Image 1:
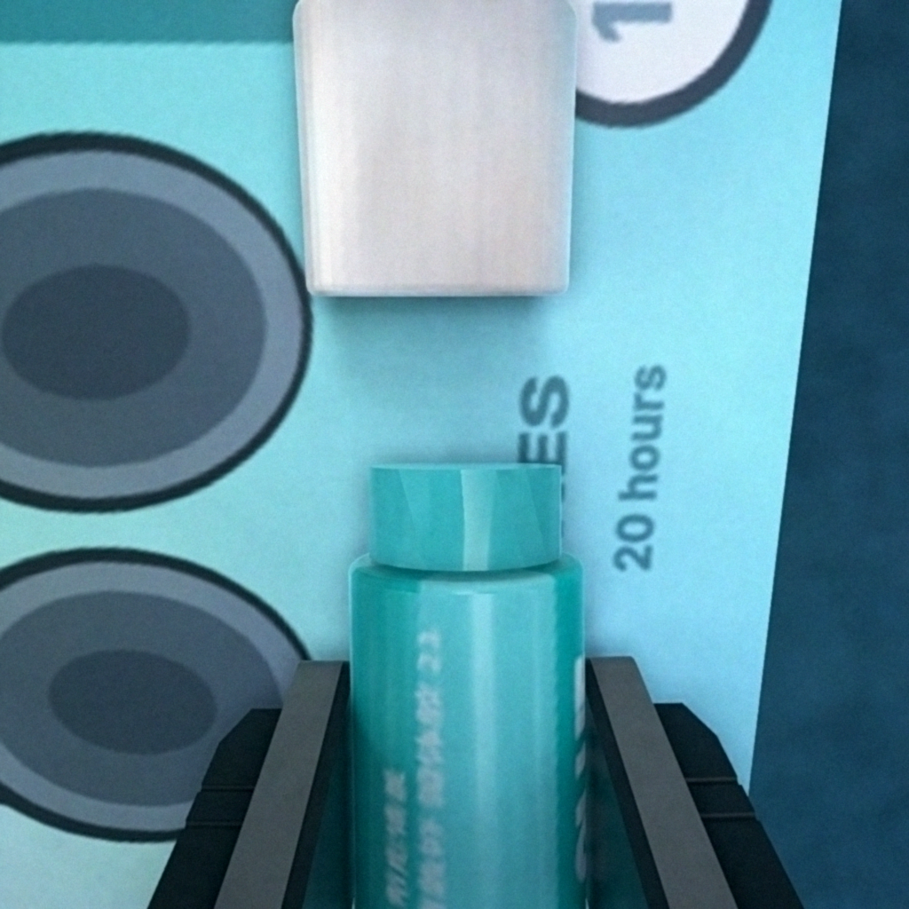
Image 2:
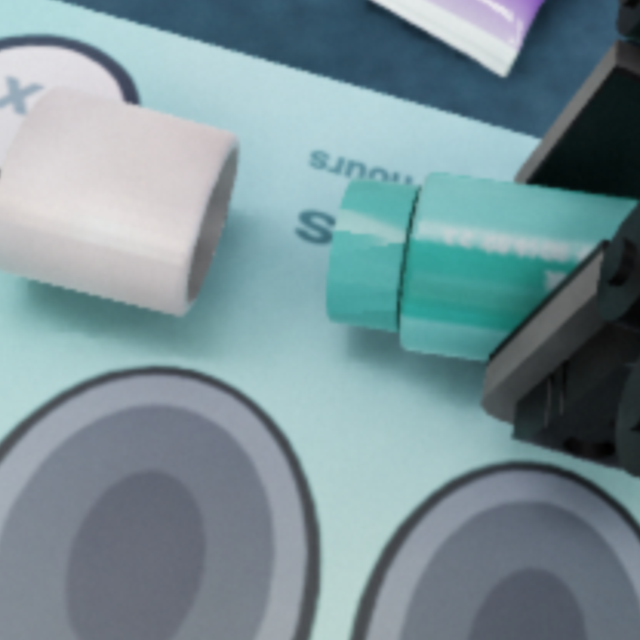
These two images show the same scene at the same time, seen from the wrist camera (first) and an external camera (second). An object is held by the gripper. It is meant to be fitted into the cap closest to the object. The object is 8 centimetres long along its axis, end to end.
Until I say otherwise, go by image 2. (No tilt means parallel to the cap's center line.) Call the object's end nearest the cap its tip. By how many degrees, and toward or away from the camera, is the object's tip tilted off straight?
10 degrees, away from the camera.

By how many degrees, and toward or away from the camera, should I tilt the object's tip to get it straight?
10 degrees, toward the camera.

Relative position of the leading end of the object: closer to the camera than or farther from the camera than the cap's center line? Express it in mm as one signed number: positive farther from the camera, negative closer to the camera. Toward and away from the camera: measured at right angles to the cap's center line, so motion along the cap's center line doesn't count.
3

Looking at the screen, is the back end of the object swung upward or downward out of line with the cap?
upward

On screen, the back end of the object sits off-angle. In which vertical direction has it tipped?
Up

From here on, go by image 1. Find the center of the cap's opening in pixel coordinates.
[437, 295]

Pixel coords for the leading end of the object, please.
[464, 464]

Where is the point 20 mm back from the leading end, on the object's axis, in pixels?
[466, 646]

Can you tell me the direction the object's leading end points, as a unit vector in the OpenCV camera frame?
[-0.01, -1.00, -0.03]

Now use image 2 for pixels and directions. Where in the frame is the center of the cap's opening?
[213, 224]

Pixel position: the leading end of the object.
[343, 249]

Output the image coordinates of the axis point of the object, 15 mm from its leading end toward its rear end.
[447, 263]

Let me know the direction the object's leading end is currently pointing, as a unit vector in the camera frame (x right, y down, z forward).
[-0.99, -0.14, 0.02]

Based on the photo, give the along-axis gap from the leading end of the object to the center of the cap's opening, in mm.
18

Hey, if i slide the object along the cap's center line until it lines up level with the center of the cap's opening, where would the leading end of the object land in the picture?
[218, 216]

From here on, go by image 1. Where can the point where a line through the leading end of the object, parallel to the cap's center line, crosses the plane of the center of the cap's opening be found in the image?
[464, 295]

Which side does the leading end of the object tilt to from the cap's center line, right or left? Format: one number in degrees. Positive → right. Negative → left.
0
